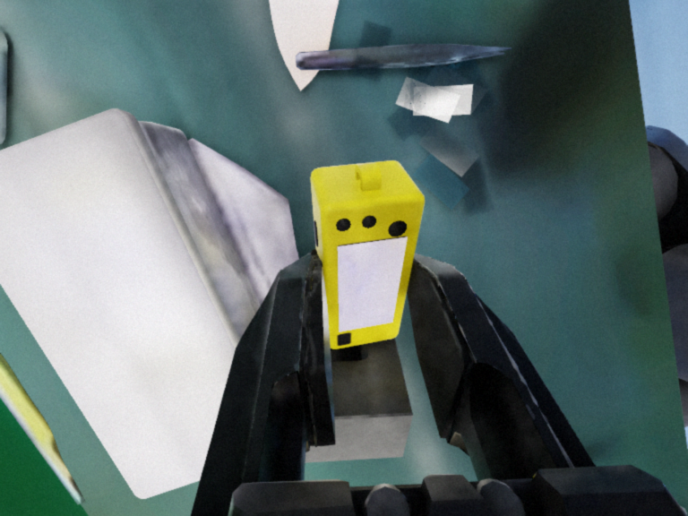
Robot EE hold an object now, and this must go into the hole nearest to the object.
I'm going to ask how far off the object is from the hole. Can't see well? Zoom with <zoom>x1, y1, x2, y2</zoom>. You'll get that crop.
<zoom>210, 160, 530, 480</zoom>
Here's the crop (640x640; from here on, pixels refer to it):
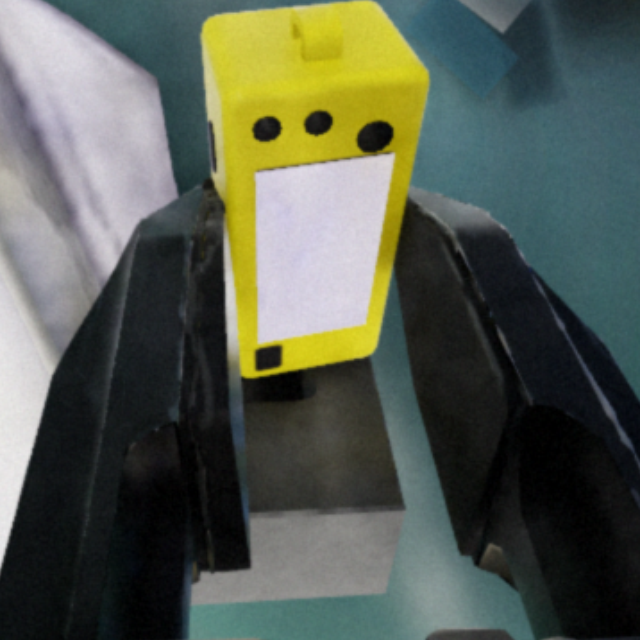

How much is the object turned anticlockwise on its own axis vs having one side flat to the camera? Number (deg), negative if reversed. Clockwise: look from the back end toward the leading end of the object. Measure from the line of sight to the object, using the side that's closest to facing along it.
16

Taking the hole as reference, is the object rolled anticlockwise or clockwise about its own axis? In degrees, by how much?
Anticlockwise, 9°

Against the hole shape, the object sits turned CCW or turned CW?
CCW

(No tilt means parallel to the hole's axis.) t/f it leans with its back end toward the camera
true

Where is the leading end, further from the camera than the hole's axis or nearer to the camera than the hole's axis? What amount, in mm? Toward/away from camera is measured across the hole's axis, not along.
0 mm
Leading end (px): (295, 325)
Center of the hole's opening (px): (239, 353)
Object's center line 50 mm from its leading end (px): (306, 108)
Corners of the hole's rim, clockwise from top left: (171, 312), (304, 307), (317, 399), (163, 407)
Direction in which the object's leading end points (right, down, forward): [0.00, 0.73, 0.68]
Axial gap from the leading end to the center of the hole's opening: 8 mm
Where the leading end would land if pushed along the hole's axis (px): (294, 354)
